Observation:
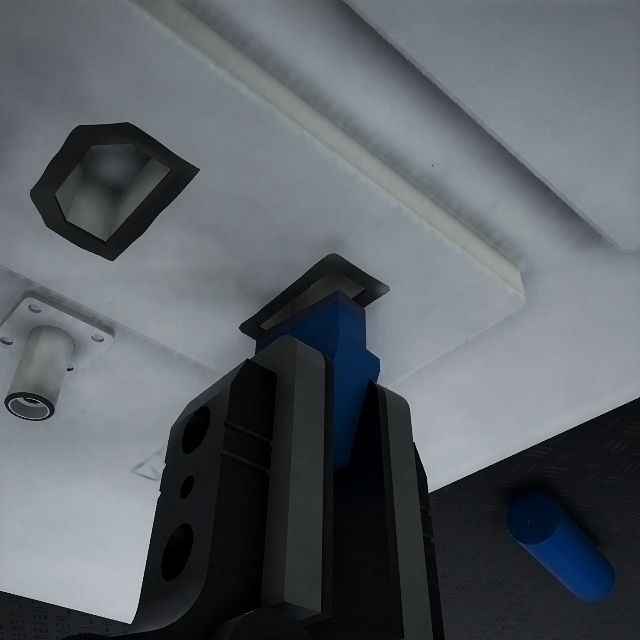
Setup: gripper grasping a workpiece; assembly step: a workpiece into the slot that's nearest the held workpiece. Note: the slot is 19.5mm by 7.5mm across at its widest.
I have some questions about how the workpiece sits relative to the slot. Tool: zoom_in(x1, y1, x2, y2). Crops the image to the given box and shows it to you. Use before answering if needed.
zoom_in(190, 200, 400, 410)
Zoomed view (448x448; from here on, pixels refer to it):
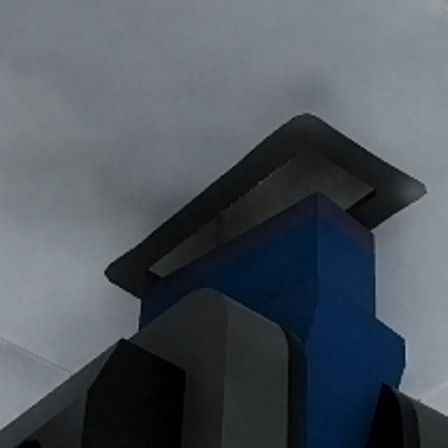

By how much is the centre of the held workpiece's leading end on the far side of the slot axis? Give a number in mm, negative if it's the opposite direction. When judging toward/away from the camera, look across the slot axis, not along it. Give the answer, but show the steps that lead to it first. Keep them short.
Leading end at [255, 262], slot at [256, 234]
Gap along the axis ≈ 1.2 mm
Pushed straight in, it lands at [255, 250]
Its miss has a component of 16.3 px to the far side
Scale that way ≈ 8.54 px/mm
Offset = 16.3 / 8.54 = 1.9 mm
=> +1.9

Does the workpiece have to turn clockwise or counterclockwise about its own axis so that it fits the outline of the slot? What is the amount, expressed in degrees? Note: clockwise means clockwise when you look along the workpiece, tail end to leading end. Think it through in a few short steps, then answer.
Across its leading end, its midline runs from [170, 308] to [347, 212]
Matched to the slot, that would run from [180, 315] to [337, 205]
So it's rolled about 7° clockwise
=> counterclockwise, 7°

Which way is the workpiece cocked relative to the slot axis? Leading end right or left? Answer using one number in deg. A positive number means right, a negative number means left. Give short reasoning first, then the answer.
Leading end at [255, 262]
10 mm back along its center line: [250, 369]
If it were straight, that would be at [252, 367]
The difference has a component of 2.3 px left
At about 13.74 px/mm, that's 2.3 / 13.74 = 0.2 mm
Its tail end leans asin(0.2 / 10) = 1° that way, so its leading end points right
=> +1

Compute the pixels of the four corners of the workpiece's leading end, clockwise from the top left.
[141, 289], [318, 189], [375, 234], [198, 327]

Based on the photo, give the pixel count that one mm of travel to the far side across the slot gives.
8.6

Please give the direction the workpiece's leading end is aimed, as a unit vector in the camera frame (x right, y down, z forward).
[0.03, -0.77, 0.64]

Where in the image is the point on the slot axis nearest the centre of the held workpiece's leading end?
[256, 246]
